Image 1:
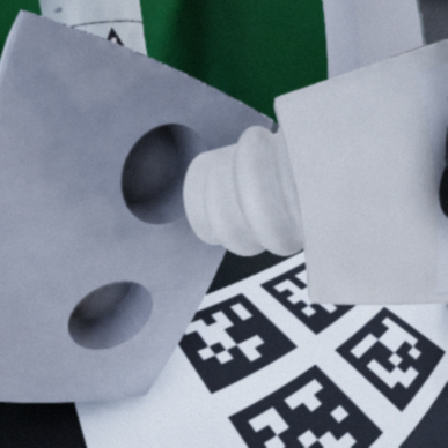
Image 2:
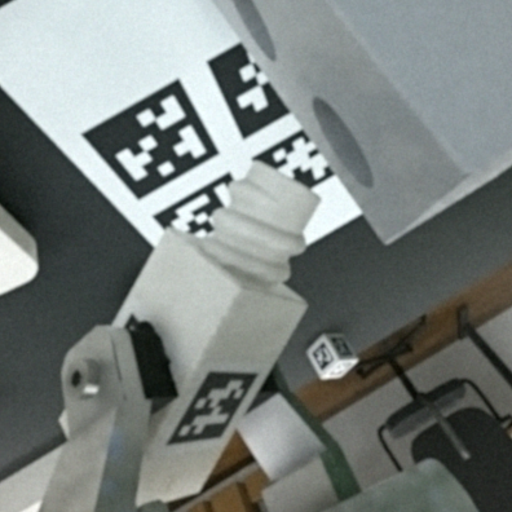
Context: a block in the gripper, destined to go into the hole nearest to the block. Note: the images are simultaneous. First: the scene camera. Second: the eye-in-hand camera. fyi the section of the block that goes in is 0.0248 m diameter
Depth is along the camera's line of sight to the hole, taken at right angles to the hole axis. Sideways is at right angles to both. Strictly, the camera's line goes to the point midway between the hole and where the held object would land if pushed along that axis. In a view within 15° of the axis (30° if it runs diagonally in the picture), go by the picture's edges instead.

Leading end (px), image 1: (212, 198)
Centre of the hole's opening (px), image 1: (168, 176)
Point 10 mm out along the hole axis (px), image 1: (191, 187)
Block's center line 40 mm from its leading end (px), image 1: (401, 166)
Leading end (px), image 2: (288, 179)
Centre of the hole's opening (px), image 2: (341, 143)
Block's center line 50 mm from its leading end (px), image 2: (192, 346)
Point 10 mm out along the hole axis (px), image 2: (307, 165)
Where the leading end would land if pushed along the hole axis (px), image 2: (341, 145)
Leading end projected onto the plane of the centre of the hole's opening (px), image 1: (173, 177)
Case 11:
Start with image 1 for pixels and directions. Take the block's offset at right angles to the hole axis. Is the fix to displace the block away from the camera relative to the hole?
No
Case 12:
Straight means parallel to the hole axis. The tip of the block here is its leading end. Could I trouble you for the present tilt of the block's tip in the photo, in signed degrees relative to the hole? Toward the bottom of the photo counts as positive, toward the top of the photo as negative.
+27.5°
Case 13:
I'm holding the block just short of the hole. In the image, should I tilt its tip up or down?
Up
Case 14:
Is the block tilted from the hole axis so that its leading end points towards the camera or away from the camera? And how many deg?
Towards, 3.5°
